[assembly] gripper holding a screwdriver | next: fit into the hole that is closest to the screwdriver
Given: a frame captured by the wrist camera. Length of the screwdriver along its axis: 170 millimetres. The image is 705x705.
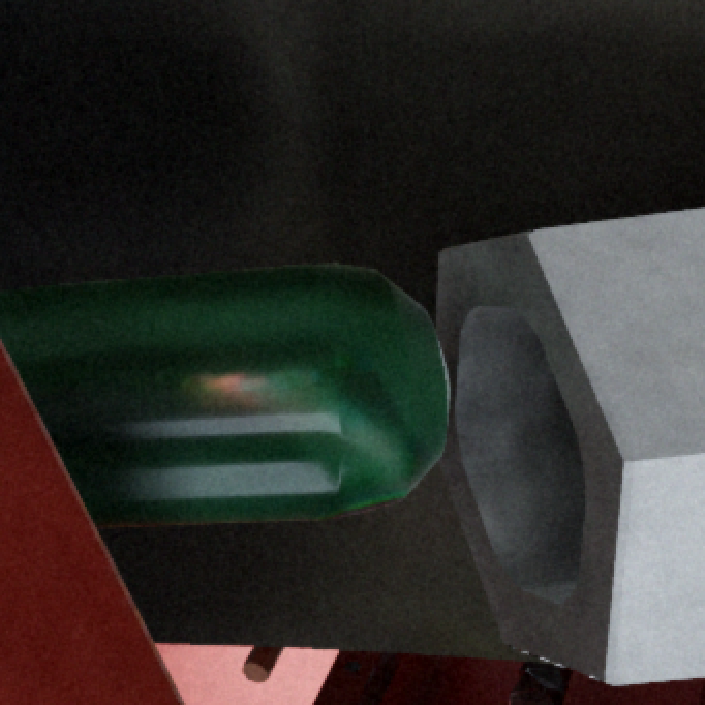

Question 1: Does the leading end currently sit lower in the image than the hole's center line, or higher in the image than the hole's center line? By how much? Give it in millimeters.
higher, 7.6 mm
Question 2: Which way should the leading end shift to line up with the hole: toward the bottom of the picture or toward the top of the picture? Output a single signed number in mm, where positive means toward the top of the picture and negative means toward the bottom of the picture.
-7.6
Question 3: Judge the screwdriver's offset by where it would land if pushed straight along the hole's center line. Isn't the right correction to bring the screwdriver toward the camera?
Yes
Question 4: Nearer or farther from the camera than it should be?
farther
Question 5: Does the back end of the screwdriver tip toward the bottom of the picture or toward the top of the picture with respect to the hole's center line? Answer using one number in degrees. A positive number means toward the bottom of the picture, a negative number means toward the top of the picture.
-4
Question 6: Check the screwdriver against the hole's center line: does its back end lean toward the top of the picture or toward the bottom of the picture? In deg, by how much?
up, 4 degrees
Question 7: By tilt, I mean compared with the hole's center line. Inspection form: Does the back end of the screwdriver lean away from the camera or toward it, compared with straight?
The back end leans 5° away from the camera.
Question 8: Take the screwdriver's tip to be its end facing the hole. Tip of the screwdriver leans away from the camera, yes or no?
No
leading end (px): (442, 382)
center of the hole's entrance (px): (515, 451)
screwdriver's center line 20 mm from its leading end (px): (233, 394)
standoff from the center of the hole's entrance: 4.3 mm
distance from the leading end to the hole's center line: 8.5 mm
